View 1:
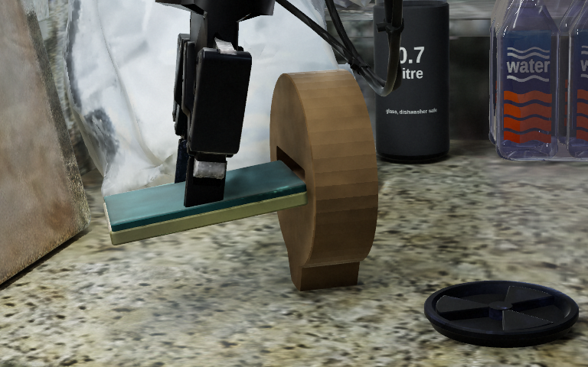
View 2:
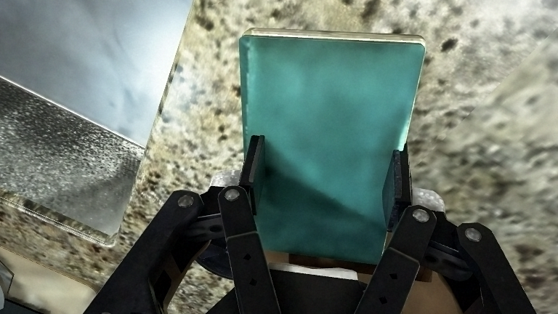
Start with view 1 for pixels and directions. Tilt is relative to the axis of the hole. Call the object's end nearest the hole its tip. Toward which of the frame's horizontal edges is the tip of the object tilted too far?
Toward the top edge
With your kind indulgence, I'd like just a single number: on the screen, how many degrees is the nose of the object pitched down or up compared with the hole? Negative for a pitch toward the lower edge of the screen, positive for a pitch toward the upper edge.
+6.5°
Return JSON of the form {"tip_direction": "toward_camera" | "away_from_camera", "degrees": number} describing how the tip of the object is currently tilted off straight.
{"tip_direction": "toward_camera", "degrees": 1.9}
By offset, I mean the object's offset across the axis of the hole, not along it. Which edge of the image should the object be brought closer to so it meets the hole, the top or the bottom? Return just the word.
top
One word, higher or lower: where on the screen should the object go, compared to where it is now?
higher
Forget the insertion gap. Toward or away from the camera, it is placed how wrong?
Too much toward the camera
